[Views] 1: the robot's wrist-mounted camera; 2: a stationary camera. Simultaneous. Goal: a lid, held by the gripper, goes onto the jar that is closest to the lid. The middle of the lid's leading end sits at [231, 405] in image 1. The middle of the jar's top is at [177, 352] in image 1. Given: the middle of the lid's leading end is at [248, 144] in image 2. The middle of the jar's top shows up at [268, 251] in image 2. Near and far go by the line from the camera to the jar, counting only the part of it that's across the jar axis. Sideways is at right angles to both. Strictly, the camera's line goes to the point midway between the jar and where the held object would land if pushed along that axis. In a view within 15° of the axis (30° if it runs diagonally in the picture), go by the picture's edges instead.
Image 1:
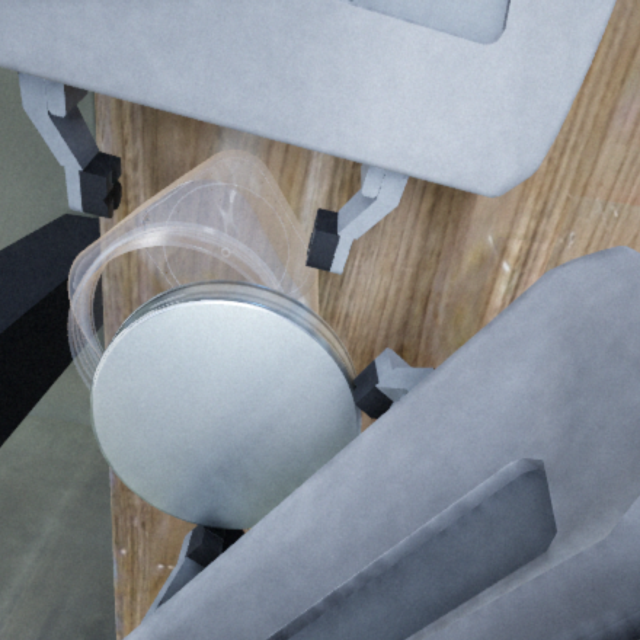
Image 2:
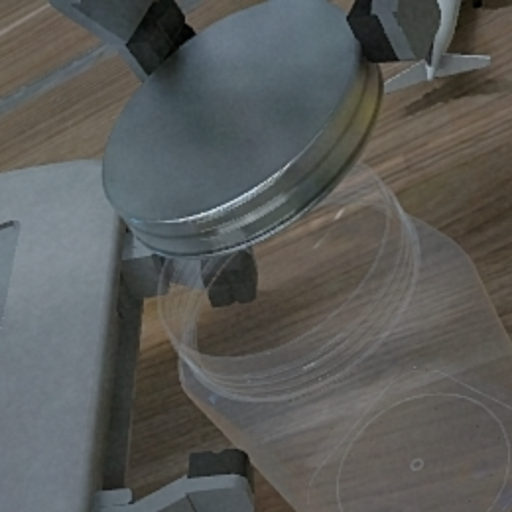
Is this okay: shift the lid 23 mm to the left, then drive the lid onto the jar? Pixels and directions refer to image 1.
Yes. It's already straight, so go ahead.
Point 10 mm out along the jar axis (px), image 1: [171, 365]
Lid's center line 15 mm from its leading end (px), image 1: [225, 429]
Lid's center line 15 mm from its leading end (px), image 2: [222, 105]
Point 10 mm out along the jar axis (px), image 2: [252, 229]
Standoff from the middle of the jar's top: 20 mm
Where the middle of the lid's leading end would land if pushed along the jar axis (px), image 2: [280, 193]
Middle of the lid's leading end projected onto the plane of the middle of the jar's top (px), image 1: [238, 375]
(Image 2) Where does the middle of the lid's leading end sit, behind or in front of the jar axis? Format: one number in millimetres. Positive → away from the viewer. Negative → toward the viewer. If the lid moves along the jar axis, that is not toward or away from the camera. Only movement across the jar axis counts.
+19
